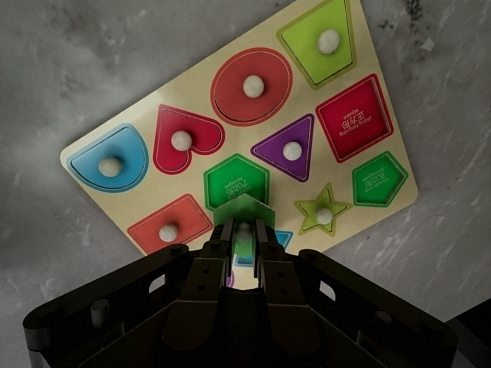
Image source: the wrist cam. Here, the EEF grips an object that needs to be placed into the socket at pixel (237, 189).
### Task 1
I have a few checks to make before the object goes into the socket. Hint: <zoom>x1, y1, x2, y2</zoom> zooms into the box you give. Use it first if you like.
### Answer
<zoom>130, 130, 320, 320</zoom>
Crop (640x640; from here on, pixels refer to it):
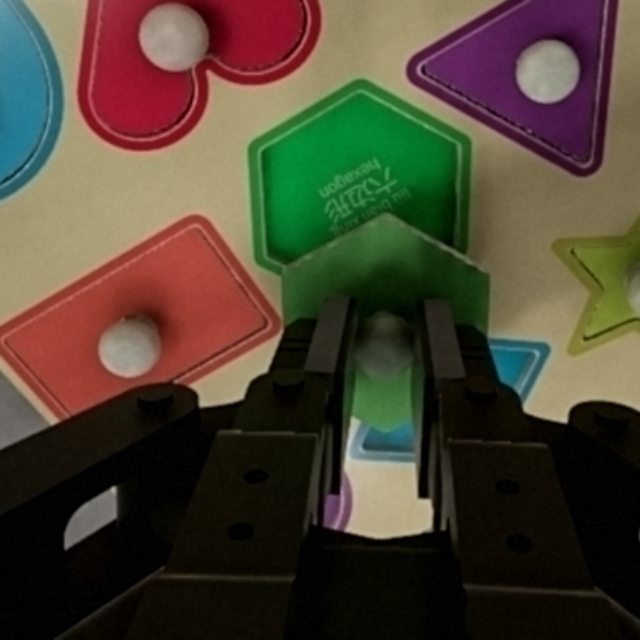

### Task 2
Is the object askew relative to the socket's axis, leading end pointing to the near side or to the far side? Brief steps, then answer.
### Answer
If it were straight, the object would be seen about 30° from end-on
It's seen about 26° from end-on
Its rear end leans 30 - 26 = 4° to the near side, so its leading end points to the far side
Answer: Far side

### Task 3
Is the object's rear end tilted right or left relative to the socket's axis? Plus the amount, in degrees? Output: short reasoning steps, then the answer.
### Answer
Leading end at (385, 322)
10 mm back along its center line: (384, 344)
If it were straight, that would be at (390, 346)
The difference has a component of 4.9 px left
At about 4.9 px/mm, that's 4.9 / 4.9 = 1.0 mm
Its rear end leans asin(1.0 / 10) = 6° that way, so its leading end points right
Answer: 6° left

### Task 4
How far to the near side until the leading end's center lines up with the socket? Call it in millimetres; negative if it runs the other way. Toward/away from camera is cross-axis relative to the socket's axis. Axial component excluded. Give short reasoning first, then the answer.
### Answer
Leading end at (385, 322), socket at (361, 201)
Gap along the axis ≈ 18.3 mm
Pushed straight in, it lands at (378, 285)
Its miss has a component of 85.4 px to the far side
Scale that way ≈ 3.9 px/mm
Offset = 85.4 / 3.9 = 21.9 mm
Answer: 21.9
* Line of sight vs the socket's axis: 20°
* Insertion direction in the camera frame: [-0.10, -0.32, 0.94]
